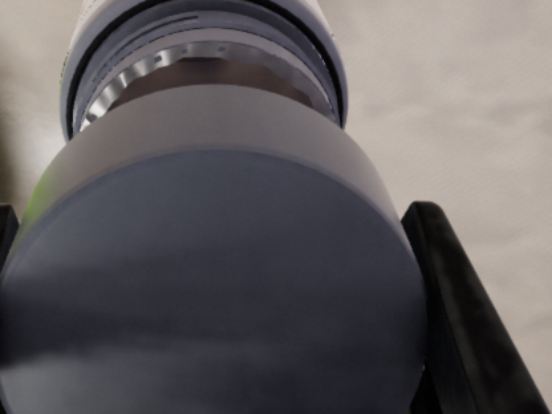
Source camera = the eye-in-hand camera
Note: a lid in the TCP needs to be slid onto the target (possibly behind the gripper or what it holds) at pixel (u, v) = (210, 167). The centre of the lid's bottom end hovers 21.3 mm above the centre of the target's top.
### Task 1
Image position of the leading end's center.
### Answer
x=212, y=262

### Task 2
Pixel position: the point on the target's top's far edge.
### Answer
x=218, y=281

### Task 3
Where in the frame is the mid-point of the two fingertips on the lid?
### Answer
x=213, y=227

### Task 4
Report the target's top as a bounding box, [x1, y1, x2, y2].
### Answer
[73, 43, 344, 281]

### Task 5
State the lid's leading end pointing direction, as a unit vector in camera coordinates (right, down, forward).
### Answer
[-0.07, -0.29, 0.95]

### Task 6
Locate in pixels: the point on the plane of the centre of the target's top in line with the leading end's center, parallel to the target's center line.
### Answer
x=207, y=180

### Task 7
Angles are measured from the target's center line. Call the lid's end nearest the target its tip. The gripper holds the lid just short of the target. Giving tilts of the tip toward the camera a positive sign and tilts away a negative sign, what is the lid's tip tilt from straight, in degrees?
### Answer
-3°

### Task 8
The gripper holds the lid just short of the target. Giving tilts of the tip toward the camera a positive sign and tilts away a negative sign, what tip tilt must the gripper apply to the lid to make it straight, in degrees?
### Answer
+3°

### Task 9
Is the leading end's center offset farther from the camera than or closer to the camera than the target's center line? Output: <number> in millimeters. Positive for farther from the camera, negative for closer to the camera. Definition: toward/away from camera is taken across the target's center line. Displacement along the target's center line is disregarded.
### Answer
+2.0

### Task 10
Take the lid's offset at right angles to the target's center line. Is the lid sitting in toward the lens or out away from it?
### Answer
out
